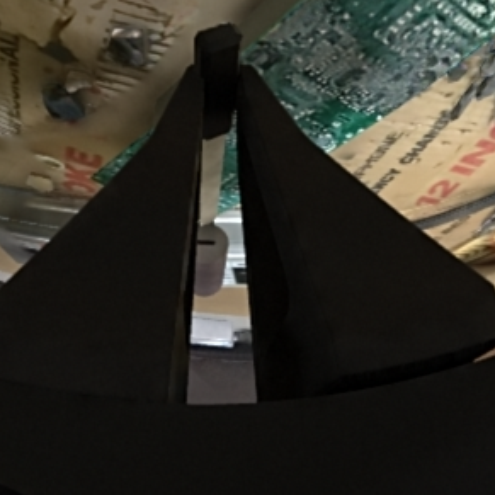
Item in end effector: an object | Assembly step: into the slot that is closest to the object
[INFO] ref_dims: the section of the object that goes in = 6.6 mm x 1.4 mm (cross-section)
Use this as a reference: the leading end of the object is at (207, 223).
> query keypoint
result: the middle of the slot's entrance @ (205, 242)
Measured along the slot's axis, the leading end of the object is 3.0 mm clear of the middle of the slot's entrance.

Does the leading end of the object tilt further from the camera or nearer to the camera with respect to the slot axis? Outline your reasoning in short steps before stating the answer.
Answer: Leading end at (207, 223)
50 mm back along its center line: (211, 169)
If it were straight, that would be at (210, 156)
The difference has a component of 12.8 px nearer to the camera
At about 2.79 px/mm, that's 12.8 / 2.79 = 4.6 mm
Its back end leans asin(4.6 / 50) = 5° that way, so its leading end points further from the camera
Answer: Further
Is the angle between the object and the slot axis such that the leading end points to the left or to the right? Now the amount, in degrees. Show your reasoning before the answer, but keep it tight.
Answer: Leading end at (207, 223)
50 mm back along its center line: (211, 169)
If it were straight, that would be at (210, 156)
The difference has a component of 0.6 px to the right
At about 3.39 px/mm, that's 0.6 / 3.39 = 0.2 mm
Its back end leans asin(0.2 / 50) = 0° that way
Answer: 0°
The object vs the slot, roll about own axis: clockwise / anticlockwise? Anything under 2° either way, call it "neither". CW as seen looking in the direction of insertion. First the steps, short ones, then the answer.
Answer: Across its leading end, its midline runs from (201, 225) to (214, 220)
Matched to the slot, that would run from (200, 222) to (215, 223)
So it's rolled about 28° anticlockwise
Answer: Anticlockwise
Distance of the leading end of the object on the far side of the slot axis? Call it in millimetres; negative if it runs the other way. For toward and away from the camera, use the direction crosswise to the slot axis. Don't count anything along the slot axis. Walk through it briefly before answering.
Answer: Leading end at (207, 223), slot at (205, 242)
Gap along the axis ≈ 3.0 mm
Pushed straight in, it lands at (207, 226)
Its miss has a component of 16.7 px further from the camera
Scale that way ≈ 2.29 px/mm
Offset = 16.7 / 2.29 = 7.3 mm
Answer: 7.3
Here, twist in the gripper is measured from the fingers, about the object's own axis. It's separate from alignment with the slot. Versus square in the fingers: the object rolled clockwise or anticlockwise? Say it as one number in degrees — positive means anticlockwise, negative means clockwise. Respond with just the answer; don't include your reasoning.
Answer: 24
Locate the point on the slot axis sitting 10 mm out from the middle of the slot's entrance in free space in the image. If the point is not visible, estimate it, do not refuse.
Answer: (205, 232)
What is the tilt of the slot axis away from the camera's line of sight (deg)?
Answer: 22
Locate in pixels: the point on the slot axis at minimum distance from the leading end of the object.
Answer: (205, 239)
